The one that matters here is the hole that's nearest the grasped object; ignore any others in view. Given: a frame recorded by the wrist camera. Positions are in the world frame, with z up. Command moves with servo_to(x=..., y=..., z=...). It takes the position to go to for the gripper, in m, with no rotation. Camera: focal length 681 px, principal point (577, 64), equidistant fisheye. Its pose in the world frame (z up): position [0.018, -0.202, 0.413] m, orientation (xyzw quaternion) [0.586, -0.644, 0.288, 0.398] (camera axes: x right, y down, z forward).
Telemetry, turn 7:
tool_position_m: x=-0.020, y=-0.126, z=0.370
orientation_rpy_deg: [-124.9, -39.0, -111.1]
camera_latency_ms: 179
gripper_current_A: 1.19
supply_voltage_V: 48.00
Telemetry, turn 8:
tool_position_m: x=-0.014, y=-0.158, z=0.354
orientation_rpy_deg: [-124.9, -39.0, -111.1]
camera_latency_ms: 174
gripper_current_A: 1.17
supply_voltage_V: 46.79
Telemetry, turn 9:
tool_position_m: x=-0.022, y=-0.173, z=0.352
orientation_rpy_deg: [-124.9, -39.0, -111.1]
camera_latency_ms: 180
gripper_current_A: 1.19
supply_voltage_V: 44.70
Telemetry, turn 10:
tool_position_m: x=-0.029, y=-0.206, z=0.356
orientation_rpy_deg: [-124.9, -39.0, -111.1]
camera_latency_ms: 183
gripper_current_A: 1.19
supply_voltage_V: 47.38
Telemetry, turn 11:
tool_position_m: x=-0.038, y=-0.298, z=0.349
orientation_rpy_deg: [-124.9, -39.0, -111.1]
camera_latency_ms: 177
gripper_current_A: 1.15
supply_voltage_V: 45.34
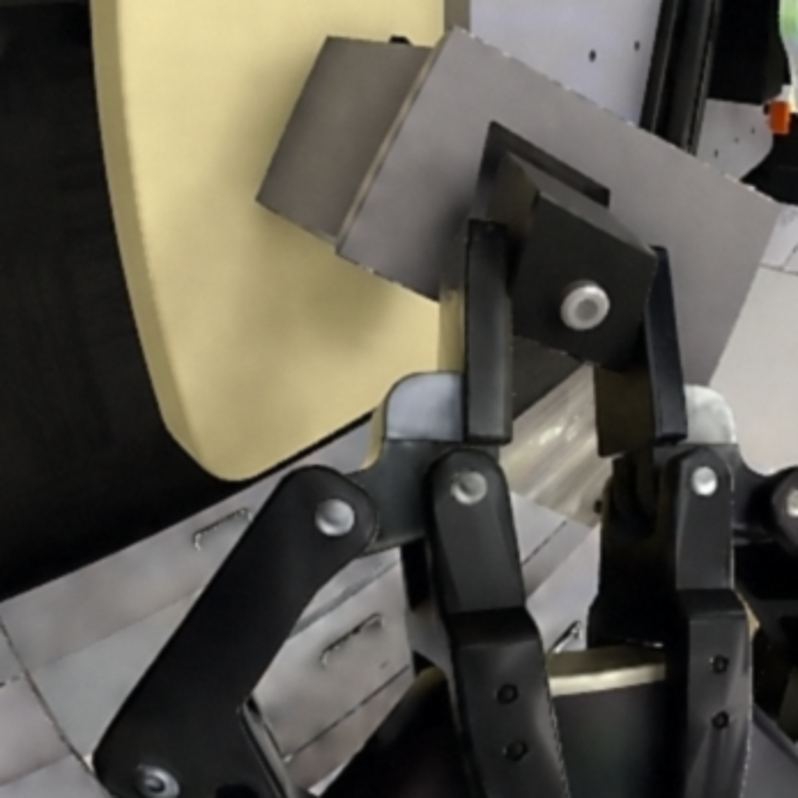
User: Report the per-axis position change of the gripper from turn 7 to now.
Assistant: x=-0.018, y=-0.172, z=-0.021
